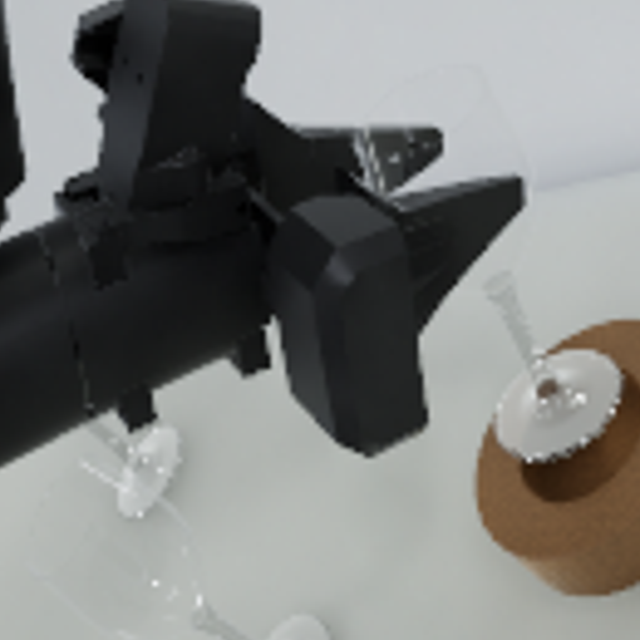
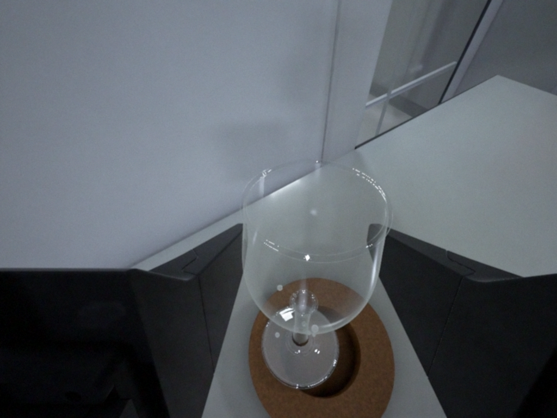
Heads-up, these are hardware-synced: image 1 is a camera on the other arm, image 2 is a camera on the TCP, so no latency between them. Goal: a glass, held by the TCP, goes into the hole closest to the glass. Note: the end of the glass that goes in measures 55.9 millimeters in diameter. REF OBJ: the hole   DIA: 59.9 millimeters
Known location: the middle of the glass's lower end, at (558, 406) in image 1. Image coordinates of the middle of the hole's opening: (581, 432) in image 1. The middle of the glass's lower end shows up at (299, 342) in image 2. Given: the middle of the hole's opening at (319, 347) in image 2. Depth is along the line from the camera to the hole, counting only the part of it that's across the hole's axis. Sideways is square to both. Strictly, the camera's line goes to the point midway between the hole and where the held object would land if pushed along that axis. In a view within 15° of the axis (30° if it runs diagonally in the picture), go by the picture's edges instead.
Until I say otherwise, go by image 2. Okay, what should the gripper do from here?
Tilt the glass's tail end 11° down in the image, pivoting on its bottom. Move the glass 14.4 mm right and 2.6 mm down in the image. Then slide it straight in.

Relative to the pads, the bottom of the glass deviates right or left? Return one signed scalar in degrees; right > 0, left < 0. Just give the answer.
1

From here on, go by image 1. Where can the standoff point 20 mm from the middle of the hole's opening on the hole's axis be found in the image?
(554, 403)

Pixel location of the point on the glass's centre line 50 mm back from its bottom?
(510, 312)

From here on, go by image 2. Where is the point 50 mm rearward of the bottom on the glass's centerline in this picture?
(302, 313)

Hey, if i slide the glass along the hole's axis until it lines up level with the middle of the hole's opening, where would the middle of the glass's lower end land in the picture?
(299, 343)

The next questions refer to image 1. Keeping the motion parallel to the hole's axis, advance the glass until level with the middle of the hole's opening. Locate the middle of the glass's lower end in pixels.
(565, 413)
